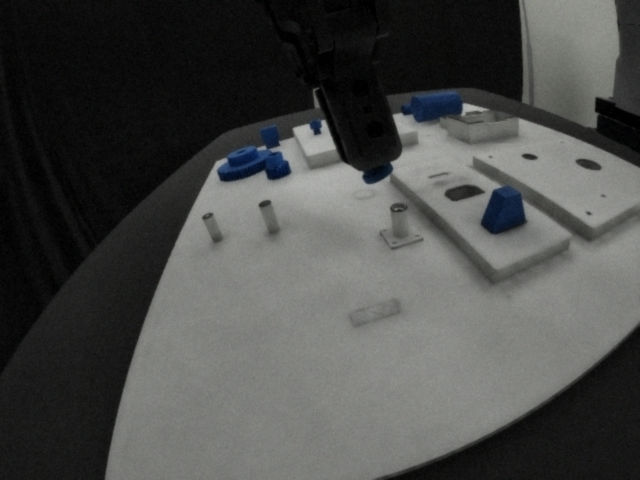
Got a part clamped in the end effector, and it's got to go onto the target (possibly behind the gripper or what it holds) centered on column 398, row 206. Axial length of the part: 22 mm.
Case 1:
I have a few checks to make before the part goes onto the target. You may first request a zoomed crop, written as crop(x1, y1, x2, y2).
crop(330, 140, 430, 240)
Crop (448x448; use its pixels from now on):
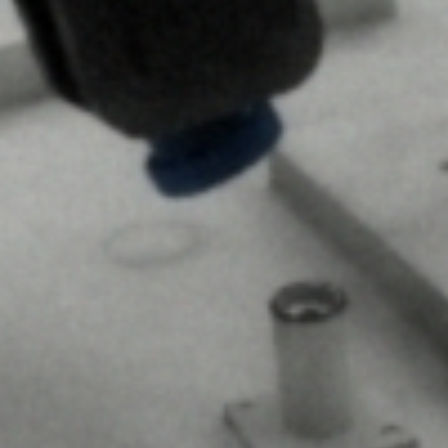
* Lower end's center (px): x=222, y=160
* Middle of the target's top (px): x=308, y=298
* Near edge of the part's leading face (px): x=222, y=186
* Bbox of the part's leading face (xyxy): [159, 121, 286, 201]
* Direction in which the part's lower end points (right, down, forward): [0.54, 0.76, 0.37]
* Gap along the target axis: 17.8 mm
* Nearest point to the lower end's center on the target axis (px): x=291, y=143
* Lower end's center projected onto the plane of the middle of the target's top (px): x=242, y=316

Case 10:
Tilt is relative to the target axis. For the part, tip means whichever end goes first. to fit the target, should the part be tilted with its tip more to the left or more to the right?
left

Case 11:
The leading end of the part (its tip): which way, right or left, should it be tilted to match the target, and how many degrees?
Left, 21°

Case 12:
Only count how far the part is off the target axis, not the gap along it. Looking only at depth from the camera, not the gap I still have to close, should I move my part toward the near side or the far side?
Toward the far side.

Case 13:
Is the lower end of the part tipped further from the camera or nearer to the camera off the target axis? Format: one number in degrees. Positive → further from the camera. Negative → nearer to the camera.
-3

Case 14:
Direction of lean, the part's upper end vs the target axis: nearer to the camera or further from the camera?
Further
